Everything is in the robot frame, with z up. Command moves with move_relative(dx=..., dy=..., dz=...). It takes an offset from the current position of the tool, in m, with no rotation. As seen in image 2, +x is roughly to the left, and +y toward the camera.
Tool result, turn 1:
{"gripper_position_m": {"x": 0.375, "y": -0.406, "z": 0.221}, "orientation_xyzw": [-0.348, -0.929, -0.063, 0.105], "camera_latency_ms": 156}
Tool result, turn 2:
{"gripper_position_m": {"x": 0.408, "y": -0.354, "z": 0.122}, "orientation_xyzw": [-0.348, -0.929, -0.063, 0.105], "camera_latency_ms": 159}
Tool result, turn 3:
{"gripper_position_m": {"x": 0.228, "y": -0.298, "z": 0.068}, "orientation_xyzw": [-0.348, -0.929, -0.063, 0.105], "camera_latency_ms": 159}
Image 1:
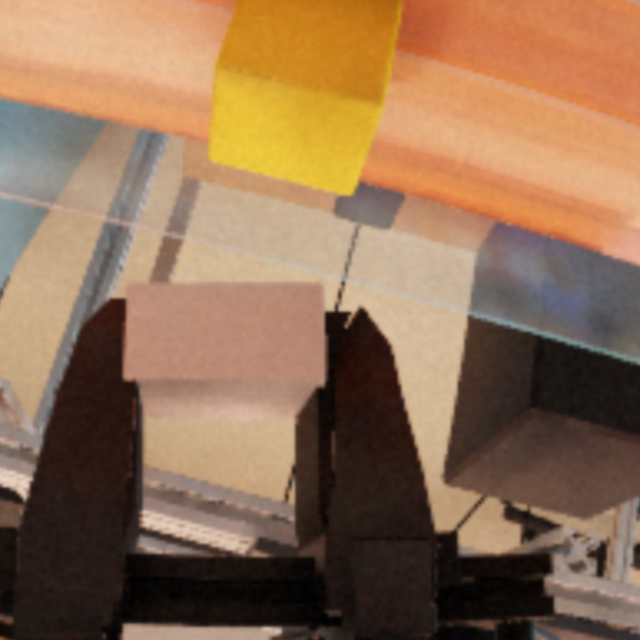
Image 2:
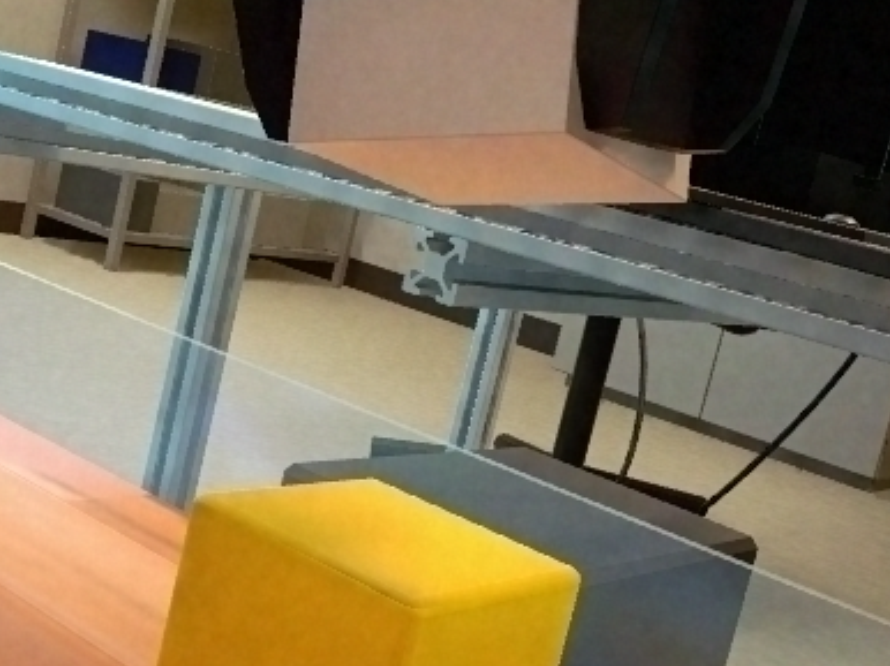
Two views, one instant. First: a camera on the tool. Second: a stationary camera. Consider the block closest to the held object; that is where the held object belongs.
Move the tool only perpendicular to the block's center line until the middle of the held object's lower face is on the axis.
move_relative(dx=0.001, dy=-0.001, dz=0.000)

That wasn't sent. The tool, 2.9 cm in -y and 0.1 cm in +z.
move_relative(dx=0.000, dy=-0.029, dz=0.001)

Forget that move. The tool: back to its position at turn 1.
move_relative(dx=0.147, dy=-0.108, dz=0.153)
